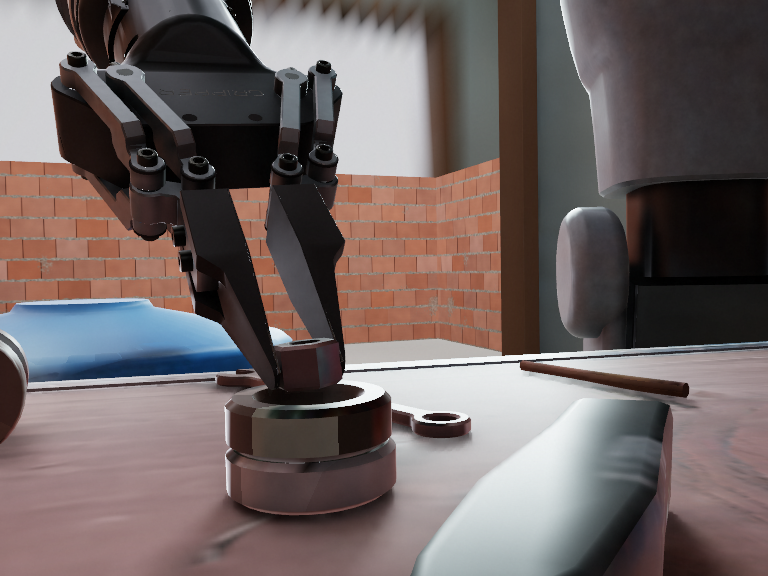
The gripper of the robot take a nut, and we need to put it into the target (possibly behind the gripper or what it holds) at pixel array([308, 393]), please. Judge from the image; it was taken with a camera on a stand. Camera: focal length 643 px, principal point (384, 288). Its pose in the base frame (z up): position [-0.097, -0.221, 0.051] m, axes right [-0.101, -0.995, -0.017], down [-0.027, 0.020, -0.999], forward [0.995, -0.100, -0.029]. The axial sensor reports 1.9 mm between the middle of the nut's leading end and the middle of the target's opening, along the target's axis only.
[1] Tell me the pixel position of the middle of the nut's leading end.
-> (309, 385)
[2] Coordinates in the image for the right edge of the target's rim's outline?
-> (363, 391)
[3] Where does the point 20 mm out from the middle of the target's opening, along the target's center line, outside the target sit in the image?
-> (307, 307)
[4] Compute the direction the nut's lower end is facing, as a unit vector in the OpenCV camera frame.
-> [0.11, 0.99, 0.03]
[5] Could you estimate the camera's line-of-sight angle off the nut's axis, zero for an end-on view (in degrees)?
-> 81 degrees
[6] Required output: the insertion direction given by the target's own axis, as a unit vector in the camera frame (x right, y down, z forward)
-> [0.02, 1.00, 0.03]
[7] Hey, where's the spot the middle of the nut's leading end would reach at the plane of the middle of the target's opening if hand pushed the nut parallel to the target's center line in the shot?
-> (309, 393)
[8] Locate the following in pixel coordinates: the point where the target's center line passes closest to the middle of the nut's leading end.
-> (308, 385)
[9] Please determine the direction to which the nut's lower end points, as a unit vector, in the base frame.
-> [-0.01, -0.09, -1.00]
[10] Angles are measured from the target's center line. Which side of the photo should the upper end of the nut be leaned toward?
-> The right.
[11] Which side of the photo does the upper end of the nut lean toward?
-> The left.
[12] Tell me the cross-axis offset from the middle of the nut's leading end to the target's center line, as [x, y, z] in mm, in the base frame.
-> [-0.1, 0.1, 0.0]
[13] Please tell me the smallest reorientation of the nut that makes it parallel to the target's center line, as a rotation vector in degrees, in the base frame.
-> [5, 0, 0]
